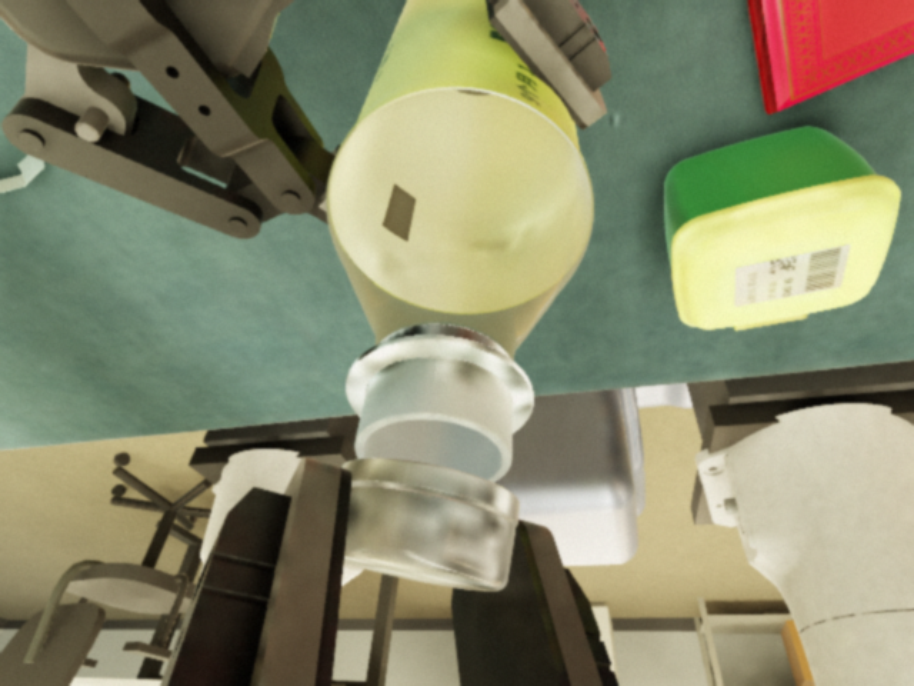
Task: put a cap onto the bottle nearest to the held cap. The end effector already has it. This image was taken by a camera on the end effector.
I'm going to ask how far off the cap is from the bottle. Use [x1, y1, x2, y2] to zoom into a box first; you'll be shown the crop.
[300, 360, 580, 640]
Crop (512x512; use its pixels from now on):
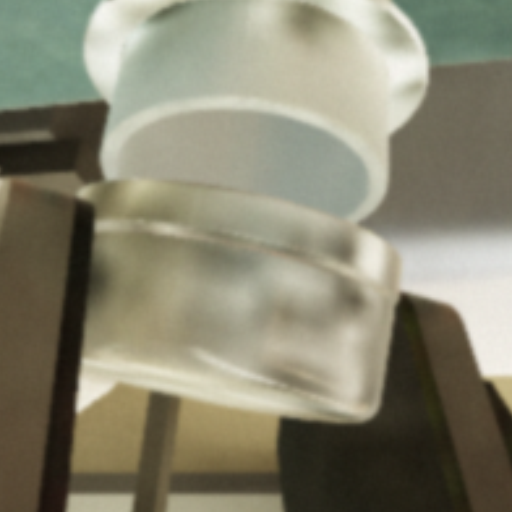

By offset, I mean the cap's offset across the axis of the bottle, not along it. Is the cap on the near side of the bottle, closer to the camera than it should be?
No

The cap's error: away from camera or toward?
Away from the camera.

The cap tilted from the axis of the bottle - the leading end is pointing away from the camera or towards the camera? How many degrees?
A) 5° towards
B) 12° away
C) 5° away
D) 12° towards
D

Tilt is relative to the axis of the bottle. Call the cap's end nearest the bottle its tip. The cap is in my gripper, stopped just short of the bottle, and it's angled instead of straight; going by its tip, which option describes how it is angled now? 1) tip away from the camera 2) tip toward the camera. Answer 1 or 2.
2
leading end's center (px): (237,233)
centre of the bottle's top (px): (243,180)
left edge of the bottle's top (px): (97,166)
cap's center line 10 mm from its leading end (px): (212,358)
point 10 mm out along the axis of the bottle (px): (231,294)
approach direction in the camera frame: [0.06, -0.76, 0.65]
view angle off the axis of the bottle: 62°
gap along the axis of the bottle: 4.0 mm
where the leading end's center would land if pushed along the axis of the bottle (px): (242,190)
